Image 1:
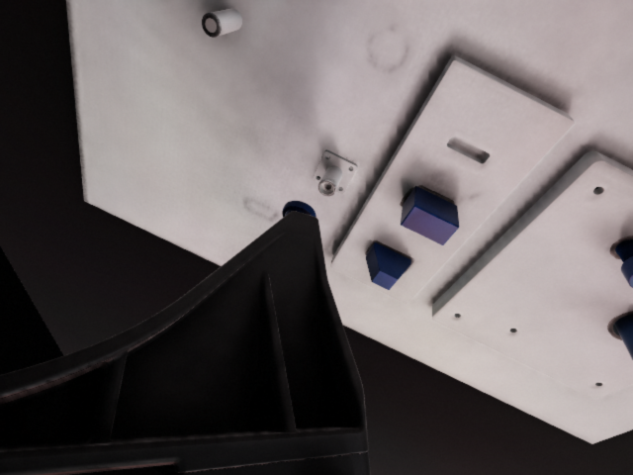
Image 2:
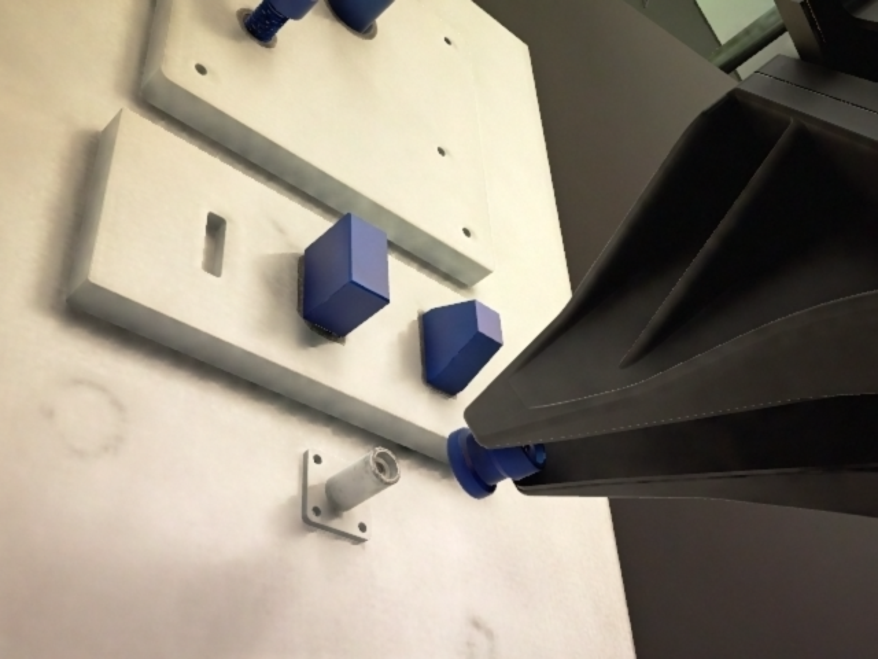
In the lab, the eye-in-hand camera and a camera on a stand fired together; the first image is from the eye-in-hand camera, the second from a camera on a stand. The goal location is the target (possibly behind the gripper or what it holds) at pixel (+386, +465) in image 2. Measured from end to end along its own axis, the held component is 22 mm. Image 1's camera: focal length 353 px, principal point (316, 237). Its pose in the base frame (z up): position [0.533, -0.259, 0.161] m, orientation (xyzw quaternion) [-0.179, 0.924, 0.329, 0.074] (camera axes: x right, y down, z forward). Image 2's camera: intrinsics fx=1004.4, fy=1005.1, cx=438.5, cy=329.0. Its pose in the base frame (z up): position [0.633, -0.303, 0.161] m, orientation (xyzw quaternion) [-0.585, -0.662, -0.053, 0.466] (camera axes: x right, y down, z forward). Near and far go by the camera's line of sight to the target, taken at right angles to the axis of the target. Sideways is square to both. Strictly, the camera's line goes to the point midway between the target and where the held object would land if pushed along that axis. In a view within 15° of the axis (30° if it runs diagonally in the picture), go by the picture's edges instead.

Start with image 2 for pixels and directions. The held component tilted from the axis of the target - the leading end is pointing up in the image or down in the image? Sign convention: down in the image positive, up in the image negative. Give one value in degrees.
-5
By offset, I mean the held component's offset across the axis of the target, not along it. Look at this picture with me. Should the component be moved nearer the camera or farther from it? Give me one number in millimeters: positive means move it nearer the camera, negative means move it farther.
+0.7 mm
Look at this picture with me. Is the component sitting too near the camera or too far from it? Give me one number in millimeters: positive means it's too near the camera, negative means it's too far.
-0.7 mm
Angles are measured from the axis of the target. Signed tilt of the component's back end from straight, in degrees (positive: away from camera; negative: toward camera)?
+15°
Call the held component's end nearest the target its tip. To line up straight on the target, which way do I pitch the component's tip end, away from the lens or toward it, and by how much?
Away from the lens, 15°
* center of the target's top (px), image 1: (326, 188)
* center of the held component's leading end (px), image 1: (300, 211)
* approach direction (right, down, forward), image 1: [0.25, -0.58, 0.77]
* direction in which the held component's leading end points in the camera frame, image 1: [0.26, -0.77, 0.58]
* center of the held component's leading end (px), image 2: (464, 466)
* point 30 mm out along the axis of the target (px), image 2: (489, 402)
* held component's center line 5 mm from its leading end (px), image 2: (486, 456)
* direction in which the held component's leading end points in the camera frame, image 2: [-0.84, 0.43, 0.34]
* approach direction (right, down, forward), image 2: [-0.68, 0.47, 0.56]
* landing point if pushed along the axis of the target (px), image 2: (408, 498)
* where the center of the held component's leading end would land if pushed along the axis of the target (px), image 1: (310, 192)
